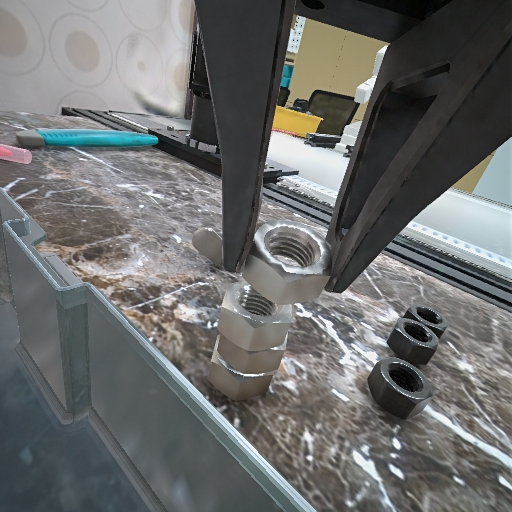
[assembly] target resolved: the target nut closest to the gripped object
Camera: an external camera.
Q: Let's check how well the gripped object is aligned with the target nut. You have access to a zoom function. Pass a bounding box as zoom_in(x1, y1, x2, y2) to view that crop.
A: zoom_in(180, 180, 380, 380)
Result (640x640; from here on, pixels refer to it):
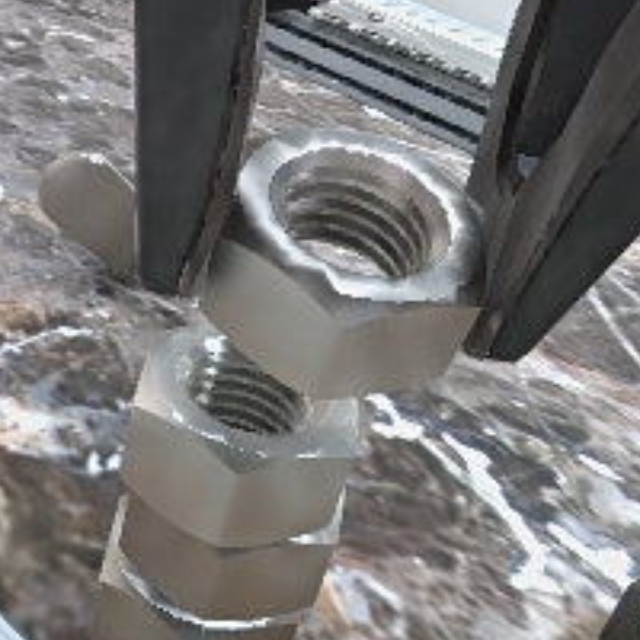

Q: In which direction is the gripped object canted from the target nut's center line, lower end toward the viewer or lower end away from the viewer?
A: away

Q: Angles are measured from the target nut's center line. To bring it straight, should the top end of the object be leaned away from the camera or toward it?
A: Lean it 15 degrees away from the camera.

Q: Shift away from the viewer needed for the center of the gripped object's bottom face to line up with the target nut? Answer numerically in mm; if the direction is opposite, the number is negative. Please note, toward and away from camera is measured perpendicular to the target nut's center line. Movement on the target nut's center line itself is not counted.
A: 3.7

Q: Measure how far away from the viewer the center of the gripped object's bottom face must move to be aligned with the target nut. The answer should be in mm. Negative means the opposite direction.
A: 3.7
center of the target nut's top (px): (253, 382)
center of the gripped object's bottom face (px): (325, 300)
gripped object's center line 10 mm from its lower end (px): (354, 227)
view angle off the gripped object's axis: 46°
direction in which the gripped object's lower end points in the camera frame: [-0.21, 0.71, 0.68]
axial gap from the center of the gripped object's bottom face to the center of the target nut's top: 14.5 mm
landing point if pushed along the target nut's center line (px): (289, 415)
